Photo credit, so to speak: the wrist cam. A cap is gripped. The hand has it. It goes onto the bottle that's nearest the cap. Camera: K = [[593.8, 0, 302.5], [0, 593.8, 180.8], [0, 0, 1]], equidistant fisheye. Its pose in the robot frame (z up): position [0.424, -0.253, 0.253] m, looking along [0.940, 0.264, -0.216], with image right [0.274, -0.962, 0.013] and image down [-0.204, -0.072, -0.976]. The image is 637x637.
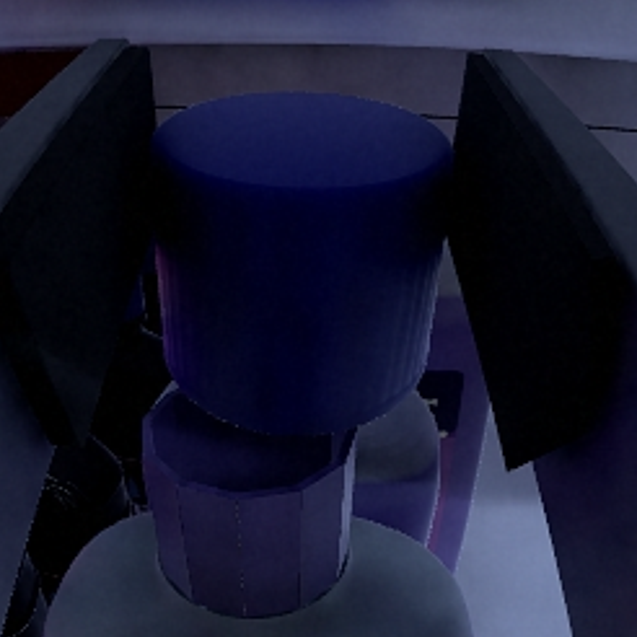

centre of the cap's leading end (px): (295, 339)
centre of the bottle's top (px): (246, 427)
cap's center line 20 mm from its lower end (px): (299, 221)
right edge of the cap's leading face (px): (424, 336)
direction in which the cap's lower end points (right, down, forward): [-0.03, 0.92, 0.40]
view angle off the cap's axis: 51°
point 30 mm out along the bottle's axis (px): (241, 243)
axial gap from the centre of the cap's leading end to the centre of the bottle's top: 13.4 mm
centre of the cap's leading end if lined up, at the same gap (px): (244, 352)
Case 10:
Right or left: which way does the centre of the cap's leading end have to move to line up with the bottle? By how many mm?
7.6 mm left
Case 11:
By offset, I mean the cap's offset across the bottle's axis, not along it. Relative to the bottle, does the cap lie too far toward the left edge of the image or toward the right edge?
It lies too far toward the right edge.
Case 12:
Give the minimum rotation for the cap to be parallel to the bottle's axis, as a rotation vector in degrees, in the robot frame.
[-4, 10, 0]
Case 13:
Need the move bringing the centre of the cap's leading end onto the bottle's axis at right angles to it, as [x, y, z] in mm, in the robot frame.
[-6.2, 5.9, 0.0]
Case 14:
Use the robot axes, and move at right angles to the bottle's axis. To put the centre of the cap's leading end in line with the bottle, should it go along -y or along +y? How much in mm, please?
5.9 mm +y
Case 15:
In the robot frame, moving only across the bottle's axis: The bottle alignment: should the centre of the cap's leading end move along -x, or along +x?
-x
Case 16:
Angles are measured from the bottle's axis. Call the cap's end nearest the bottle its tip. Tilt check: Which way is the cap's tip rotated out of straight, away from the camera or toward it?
The tip is rotated 11° away from the camera.
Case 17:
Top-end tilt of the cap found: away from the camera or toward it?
The top end is tilted 11° toward the camera.
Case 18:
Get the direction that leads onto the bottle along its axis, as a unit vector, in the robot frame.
[0.00, 0.00, -1.00]
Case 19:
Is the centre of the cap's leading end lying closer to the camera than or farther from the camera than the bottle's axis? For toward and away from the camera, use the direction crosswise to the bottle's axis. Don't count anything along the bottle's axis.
farther
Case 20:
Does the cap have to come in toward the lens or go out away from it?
in
